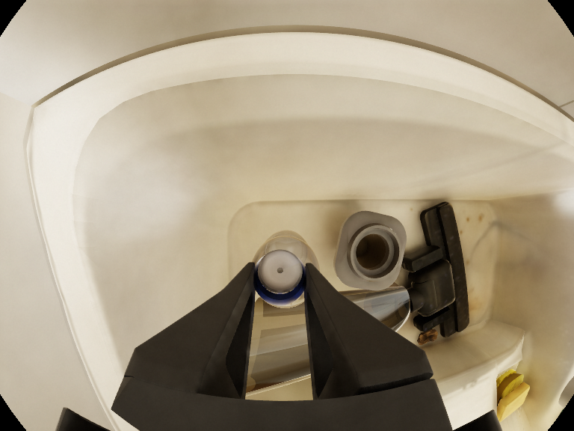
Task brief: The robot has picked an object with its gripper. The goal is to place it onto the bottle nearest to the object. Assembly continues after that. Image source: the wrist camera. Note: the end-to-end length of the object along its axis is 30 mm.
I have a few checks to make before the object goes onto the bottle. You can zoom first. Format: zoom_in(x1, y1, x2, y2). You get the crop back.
zoom_in(210, 200, 360, 350)
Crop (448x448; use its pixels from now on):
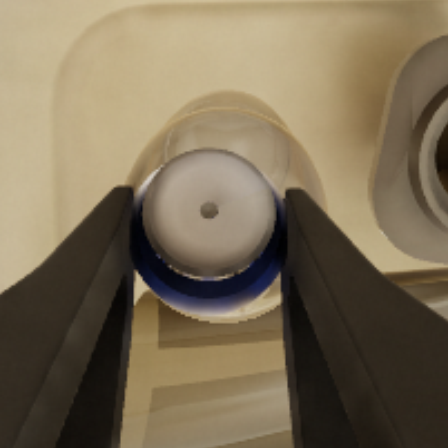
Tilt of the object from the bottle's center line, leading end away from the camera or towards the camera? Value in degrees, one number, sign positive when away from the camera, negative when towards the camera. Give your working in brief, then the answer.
Leading end at [208, 242]
30 mm back along its center line: [209, 210]
If it were straight, that would be at [201, 298]
The difference has a component of 83.5 px towards the camera
At about 6.98 px/mm, that's 83.5 / 6.98 = 12.0 mm
Its rear end leans asin(12.0 / 30) = 24° that way, so its leading end points away from the camera
=> +24
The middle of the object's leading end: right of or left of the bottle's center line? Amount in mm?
Left, 2.8 mm
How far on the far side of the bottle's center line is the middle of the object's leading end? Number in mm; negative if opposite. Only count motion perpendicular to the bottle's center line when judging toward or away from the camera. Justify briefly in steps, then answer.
Leading end at [208, 242], bottle at [220, 274]
Gap along the axis ≈ 15.8 mm
Pushed straight on, it lands at [210, 222]
Its miss has a component of 51.7 px towards the camera
Scale that way ≈ 4.73 px/mm
Offset = 51.7 / 4.73 = 10.9 mm
=> -10.9
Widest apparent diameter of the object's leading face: 148 px
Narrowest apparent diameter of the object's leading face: 144 px
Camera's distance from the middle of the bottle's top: 14.3 cm
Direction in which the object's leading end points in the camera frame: [-0.03, 0.42, 0.91]
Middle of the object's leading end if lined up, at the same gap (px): [219, 300]
